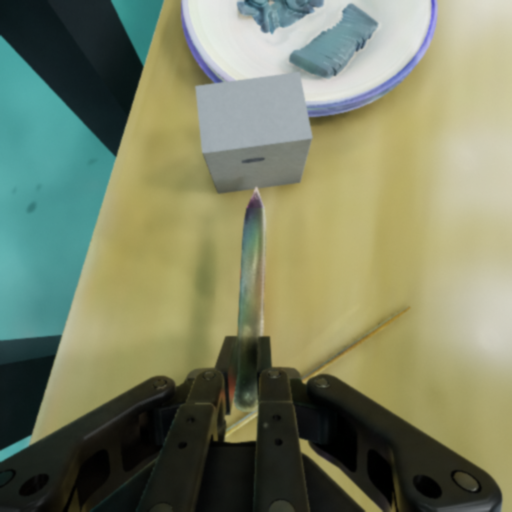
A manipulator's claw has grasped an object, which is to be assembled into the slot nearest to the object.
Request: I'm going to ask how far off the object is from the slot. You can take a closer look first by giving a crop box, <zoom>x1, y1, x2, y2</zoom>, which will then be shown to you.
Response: <zoom>190, 120, 320, 250</zoom>
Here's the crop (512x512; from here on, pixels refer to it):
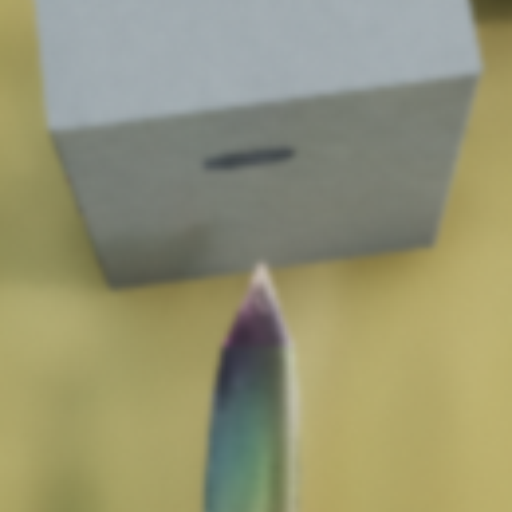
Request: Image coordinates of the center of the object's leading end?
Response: [261, 263]
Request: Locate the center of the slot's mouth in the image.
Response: [248, 159]
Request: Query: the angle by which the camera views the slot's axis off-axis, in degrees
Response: 59 degrees
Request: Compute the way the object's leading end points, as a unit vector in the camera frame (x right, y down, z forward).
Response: [0.04, -0.97, 0.22]
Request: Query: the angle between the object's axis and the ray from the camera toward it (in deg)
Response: 64 degrees
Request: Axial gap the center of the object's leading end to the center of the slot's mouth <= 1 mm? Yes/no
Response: no
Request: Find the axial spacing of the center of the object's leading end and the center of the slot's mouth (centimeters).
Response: 1.7 cm
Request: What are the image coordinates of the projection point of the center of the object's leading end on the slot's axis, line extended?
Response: [261, 252]
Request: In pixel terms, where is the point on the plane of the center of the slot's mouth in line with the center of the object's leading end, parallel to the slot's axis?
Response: [248, 171]
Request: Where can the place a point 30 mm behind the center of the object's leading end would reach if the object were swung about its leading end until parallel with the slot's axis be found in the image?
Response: [286, 433]
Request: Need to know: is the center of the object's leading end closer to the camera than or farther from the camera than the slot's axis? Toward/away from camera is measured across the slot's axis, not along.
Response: farther
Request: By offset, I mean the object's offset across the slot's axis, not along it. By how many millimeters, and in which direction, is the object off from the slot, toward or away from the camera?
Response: 4 mm away from the camera
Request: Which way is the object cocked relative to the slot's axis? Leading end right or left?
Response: right
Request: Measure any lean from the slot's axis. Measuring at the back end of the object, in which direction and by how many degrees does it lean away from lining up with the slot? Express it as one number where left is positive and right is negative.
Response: +10°
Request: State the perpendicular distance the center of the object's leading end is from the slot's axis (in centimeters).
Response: 0.4 cm
